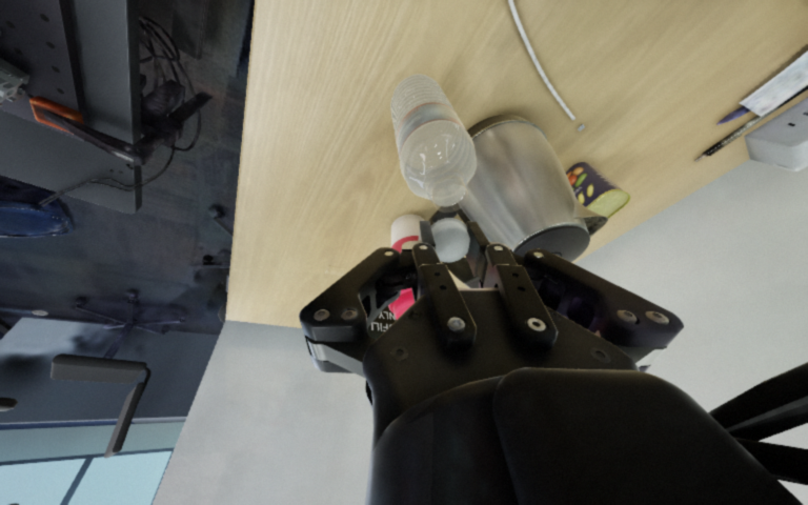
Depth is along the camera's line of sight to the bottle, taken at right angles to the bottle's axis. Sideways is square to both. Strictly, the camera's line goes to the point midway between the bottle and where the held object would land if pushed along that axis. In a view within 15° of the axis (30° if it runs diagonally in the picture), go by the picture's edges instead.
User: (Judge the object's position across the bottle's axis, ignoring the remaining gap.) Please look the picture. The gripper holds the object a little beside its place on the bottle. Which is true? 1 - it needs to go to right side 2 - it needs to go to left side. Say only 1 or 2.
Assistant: 1
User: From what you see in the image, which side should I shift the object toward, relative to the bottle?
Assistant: The right
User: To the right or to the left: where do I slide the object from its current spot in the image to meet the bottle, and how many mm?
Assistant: To the right, 10.4 mm
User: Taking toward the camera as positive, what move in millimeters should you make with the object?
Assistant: 9.6 mm
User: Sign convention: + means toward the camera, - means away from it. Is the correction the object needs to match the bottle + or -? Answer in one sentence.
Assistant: The correction is +.
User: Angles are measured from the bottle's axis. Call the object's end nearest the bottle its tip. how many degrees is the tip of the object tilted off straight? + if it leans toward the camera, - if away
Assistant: -18.8°
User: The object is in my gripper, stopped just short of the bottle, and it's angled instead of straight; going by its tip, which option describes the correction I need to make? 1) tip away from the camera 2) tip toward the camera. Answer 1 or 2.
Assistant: 2
